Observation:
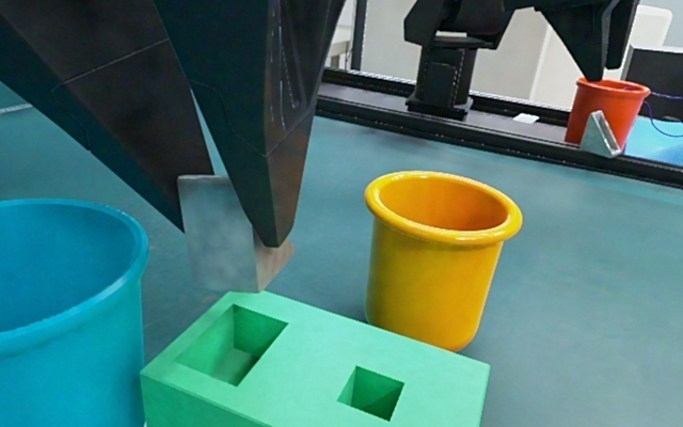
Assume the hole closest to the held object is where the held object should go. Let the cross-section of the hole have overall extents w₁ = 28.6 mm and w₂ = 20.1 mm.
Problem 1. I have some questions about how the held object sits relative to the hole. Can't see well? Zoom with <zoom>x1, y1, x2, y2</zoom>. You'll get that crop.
<zoom>40, 107, 360, 427</zoom>
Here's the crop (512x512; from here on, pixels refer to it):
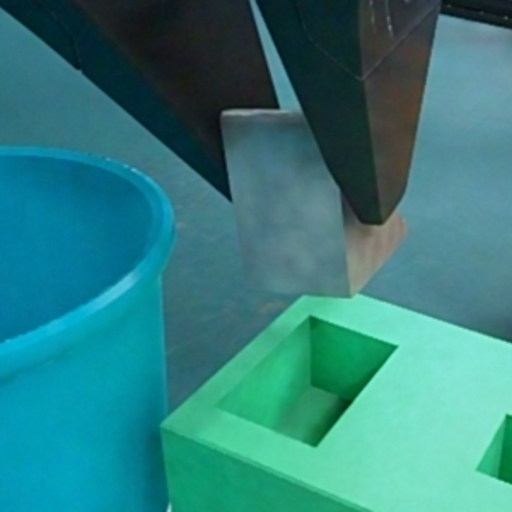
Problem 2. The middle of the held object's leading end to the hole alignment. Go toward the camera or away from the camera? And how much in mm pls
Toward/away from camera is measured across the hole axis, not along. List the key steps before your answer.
Lower end at (332, 261), hole at (312, 374)
Gap along the axis ≈ 18.9 mm
Pushed straight in, it lands at (332, 346)
Its miss has a component of 26.5 px away from the camera
Scale that way ≈ 3.61 px/mm
Offset = 26.5 / 3.61 = 7.3 mm
Answer: toward, 7.3 mm
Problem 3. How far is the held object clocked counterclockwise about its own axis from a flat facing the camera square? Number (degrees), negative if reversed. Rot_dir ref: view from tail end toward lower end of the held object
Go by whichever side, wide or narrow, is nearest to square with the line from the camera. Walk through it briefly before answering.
Across its lower end, its midline runs from (285, 258) to (382, 264)
Square to the camera, that would run from (279, 268) to (385, 254)
So it's rolled about 27° clockwise
Answer: -27
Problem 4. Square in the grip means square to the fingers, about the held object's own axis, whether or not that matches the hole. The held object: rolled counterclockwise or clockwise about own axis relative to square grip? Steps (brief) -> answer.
Across its lower end, its midline runs from (285, 258) to (382, 264)
Square in the fingers, that would run from (287, 256) to (379, 266)
So it's rolled about 5° counterclockwise
Answer: counterclockwise
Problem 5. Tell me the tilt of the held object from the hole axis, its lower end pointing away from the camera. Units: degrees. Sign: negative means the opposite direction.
-10
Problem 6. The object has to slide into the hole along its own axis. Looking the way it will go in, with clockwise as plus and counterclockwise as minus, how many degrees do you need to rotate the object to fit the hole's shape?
+8°
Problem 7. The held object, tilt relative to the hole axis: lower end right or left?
right
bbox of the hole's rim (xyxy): [212, 314, 399, 448]
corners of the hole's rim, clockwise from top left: (212, 406), (309, 314), (399, 345), (315, 448)
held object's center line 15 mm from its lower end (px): (323, 181)
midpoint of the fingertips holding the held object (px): (315, 208)
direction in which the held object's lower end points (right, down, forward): [0.05, 0.95, 0.30]
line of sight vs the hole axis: 49°
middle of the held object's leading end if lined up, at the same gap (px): (311, 286)
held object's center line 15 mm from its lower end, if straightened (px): (333, 186)
